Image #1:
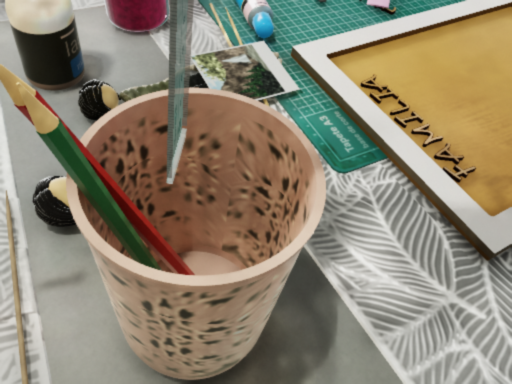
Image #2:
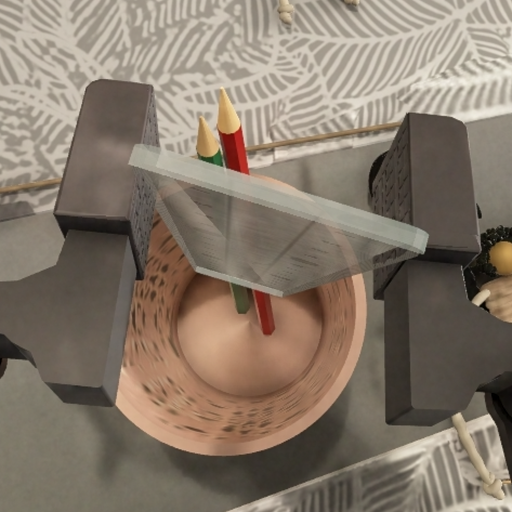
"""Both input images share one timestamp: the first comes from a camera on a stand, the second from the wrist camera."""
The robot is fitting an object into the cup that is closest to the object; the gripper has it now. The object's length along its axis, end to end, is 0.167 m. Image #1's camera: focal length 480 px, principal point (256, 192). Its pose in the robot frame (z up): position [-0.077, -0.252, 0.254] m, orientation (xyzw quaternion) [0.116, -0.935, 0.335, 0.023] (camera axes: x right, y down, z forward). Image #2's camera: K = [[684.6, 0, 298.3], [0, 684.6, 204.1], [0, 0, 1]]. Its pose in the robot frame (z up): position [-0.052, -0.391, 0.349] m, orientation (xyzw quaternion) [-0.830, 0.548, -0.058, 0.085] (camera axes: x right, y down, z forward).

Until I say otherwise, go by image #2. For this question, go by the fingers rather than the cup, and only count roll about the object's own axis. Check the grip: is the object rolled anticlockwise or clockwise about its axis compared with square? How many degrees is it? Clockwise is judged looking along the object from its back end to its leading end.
clockwise, 12°

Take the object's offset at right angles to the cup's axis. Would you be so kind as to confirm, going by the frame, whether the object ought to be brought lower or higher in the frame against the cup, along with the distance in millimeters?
Lower, 8.2 mm

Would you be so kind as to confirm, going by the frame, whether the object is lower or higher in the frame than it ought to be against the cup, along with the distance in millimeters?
Higher, 8.2 mm

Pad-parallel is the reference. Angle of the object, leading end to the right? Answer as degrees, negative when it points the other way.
0

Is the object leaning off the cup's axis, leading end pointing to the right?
no

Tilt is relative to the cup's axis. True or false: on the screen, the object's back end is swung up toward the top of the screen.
False

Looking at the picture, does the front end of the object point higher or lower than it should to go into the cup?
higher

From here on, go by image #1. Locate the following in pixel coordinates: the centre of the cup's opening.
(200, 170)

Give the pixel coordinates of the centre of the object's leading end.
(177, 159)

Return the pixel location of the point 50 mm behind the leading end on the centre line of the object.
(182, 30)

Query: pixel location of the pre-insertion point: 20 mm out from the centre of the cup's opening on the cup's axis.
(202, 131)

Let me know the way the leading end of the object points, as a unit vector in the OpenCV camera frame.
[-0.14, 0.70, 0.70]

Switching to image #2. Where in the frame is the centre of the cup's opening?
(225, 307)

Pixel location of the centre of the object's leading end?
(239, 282)

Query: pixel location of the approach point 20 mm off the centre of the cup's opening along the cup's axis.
(219, 303)

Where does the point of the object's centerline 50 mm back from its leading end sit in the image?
(243, 272)

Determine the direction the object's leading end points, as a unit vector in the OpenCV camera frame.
[-0.11, 0.16, 0.98]

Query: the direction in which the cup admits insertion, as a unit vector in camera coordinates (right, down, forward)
[0.00, 0.21, 0.98]

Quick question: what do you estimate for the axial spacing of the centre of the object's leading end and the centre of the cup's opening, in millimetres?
2.1 mm

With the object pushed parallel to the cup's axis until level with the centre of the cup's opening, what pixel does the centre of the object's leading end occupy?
(239, 282)

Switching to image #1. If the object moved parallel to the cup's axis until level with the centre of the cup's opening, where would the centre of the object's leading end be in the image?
(177, 163)

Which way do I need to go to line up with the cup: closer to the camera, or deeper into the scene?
Closer to the camera.
